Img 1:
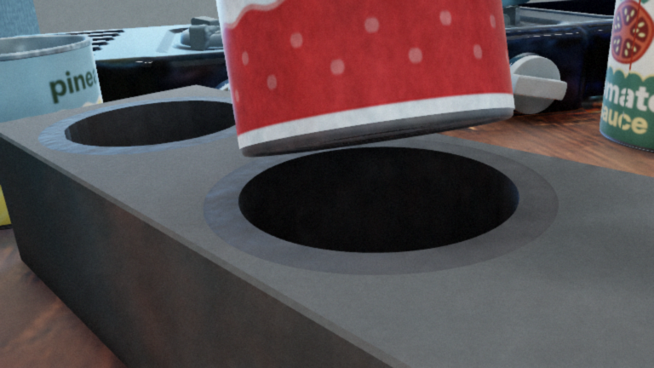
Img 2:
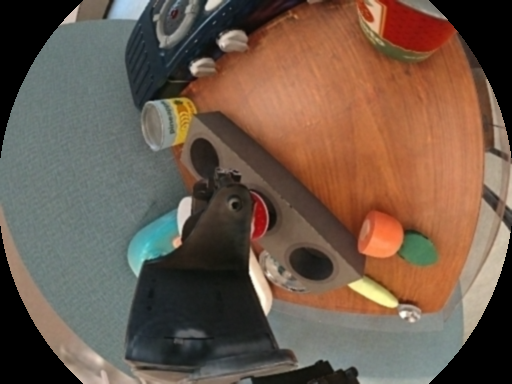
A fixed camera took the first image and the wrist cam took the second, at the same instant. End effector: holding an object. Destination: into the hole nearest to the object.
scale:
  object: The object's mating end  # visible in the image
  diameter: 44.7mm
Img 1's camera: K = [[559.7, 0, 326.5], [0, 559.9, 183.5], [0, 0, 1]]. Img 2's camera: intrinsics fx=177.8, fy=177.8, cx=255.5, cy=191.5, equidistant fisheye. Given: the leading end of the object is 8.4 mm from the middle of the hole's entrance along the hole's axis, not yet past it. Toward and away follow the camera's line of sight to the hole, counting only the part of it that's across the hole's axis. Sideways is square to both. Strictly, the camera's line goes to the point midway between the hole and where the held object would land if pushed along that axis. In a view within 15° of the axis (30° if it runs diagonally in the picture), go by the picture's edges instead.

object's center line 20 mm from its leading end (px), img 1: [358, 16]

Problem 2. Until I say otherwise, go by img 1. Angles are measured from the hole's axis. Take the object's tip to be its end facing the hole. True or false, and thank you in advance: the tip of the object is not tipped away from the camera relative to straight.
True

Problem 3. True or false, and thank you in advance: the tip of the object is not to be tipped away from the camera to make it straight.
False
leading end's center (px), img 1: [375, 138]
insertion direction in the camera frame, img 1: [0.05, 0.93, 0.36]

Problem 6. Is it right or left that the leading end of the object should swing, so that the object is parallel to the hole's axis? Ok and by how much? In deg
left, 7°

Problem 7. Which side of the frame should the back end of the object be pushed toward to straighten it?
Right

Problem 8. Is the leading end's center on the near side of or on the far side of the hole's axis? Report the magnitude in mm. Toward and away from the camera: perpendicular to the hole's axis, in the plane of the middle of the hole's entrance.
far side, 0.5 mm
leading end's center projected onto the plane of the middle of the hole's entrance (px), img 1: [376, 186]
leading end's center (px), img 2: [249, 215]
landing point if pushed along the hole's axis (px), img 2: [254, 210]
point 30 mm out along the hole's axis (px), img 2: [234, 228]
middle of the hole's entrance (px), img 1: [375, 187]
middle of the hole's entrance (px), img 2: [254, 211]
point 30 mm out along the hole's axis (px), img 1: [372, 0]
